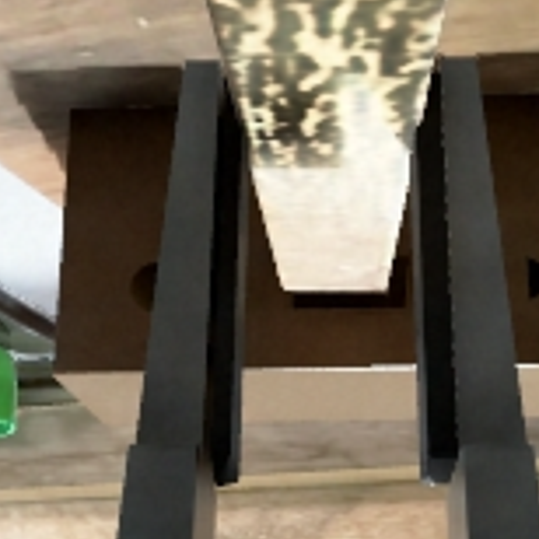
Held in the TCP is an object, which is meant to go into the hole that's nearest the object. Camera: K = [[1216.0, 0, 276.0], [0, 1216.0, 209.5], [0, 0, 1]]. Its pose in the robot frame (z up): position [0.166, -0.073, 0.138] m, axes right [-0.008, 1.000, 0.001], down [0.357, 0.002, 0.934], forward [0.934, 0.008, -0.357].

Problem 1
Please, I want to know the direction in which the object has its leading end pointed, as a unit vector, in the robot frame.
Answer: [0.99, 0.06, -0.12]
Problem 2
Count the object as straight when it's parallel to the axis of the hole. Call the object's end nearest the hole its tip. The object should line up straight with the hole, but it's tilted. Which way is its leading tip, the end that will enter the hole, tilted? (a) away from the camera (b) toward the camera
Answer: a
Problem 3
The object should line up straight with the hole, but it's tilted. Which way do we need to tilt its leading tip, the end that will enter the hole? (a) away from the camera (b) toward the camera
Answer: b
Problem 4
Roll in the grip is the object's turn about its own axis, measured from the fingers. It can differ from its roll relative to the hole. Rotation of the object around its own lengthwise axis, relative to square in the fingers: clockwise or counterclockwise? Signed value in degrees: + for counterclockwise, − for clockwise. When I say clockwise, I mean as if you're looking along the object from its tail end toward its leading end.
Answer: -0.1
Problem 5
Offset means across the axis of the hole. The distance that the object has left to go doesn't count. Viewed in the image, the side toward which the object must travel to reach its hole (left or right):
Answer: Right
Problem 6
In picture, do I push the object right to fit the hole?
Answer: Yes
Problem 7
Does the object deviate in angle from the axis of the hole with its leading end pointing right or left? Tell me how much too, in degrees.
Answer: Left, 0.9°
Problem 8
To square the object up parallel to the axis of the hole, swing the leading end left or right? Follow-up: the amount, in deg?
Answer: Right, 0.9°
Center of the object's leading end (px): [334, 276]
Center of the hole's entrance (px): [346, 282]
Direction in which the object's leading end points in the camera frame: [0.05, 0.24, 0.97]
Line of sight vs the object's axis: 10.6°
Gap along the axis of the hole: 4 mm
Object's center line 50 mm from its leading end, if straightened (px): [324, 180]
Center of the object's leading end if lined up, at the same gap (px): [346, 275]
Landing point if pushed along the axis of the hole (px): [335, 283]
